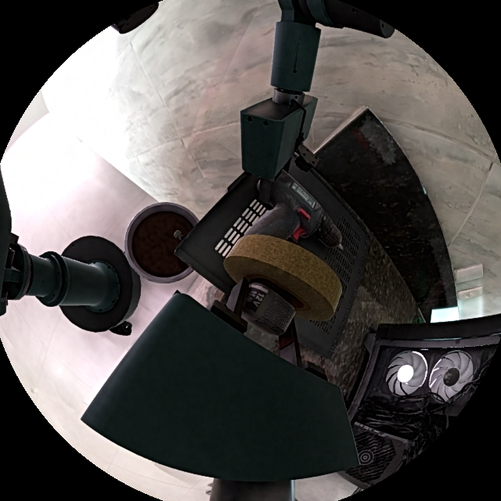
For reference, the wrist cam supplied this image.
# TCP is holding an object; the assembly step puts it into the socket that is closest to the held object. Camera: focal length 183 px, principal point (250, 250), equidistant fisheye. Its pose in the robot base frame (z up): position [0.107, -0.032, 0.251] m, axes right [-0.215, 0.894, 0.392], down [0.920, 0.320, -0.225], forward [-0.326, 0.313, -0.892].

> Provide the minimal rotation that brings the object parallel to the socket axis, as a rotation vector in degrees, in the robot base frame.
[0, 1, 3]

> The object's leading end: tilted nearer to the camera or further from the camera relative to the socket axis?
Further

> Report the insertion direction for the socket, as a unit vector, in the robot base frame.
[-0.95, 0.32, 0.00]

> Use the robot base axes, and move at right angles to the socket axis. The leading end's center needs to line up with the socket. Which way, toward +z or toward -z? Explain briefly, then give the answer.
Move to the right ≈ 2.8 mm, along [0.29, 0.85, 0.44]
Move further from the camera ≈ -3.4 mm, along [0.14, 0.42, -0.90]
z: 2.8 × 0.44 + -3.4 × -0.9 = 4.3 mm
So: +z

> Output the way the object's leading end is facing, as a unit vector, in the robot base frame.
[-0.93, 0.38, -0.01]
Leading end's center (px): (270, 298)
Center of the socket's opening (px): (275, 294)
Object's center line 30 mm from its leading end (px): (254, 323)
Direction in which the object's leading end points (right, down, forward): [0.53, -0.73, 0.43]
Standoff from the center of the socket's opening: 5.1 mm
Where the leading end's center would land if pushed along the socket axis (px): (272, 293)
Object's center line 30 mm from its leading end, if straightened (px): (255, 324)
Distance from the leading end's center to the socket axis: 4.5 mm
